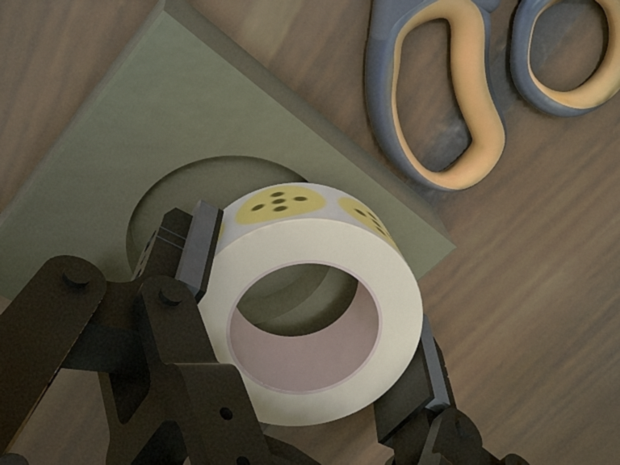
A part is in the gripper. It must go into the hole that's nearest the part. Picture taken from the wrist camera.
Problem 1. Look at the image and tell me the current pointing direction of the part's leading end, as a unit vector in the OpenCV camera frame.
[-0.12, -0.39, 0.91]

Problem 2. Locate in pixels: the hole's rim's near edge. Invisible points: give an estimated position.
x=218, y=156

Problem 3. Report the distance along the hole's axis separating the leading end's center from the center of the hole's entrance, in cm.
1.80

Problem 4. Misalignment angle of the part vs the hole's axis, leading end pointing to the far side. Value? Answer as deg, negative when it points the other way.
10.5

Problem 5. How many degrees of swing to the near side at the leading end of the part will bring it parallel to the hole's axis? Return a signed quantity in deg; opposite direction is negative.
10.5

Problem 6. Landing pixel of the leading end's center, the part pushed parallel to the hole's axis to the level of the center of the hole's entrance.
x=288, y=247

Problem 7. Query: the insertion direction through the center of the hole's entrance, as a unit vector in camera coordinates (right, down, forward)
[-0.14, -0.55, 0.82]

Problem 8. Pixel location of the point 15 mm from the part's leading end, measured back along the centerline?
x=300, y=306

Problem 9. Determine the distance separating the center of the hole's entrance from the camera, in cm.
19.4 cm

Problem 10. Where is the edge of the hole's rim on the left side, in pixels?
x=128, y=262

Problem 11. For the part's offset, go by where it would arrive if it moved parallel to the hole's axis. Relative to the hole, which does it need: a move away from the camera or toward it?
toward

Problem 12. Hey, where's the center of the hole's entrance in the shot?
x=233, y=249

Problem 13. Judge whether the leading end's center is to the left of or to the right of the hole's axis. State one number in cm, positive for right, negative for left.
1.77

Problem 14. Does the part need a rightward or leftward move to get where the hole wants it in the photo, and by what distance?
Leftward, 17.7 mm

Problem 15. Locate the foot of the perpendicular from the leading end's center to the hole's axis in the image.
x=235, y=283
